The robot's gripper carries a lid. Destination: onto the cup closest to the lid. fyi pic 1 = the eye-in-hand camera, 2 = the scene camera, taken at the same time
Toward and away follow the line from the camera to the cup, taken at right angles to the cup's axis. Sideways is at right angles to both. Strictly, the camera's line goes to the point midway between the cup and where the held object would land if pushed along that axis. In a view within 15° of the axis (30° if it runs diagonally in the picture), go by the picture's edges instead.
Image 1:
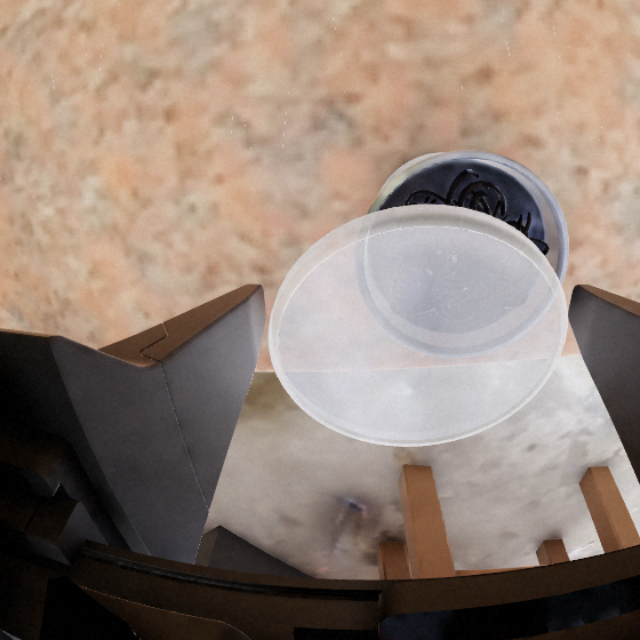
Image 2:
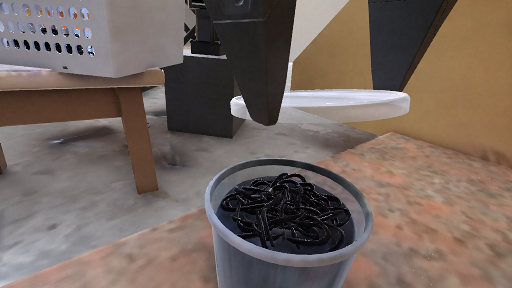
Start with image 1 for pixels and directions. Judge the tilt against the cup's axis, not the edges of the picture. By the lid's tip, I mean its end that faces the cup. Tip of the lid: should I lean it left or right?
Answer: Left.
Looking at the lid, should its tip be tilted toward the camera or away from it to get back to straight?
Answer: away
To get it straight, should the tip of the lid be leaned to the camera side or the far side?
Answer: Lean it 10° to the far side.
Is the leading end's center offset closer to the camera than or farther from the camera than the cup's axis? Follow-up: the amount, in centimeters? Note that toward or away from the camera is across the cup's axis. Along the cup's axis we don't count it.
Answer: Farther, 0.01 cm
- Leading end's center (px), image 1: [420, 341]
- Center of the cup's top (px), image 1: [467, 263]
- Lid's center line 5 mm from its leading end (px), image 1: [421, 354]
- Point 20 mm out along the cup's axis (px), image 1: [480, 285]
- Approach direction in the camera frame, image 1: [-0.03, -0.33, 0.94]
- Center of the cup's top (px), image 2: [287, 193]
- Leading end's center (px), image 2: [313, 108]
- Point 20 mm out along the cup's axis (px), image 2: [292, 157]
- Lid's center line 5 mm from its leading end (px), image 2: [313, 98]
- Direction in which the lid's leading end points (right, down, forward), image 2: [0.04, 0.97, 0.26]
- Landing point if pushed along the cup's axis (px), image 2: [302, 174]
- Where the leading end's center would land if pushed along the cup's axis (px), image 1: [408, 287]
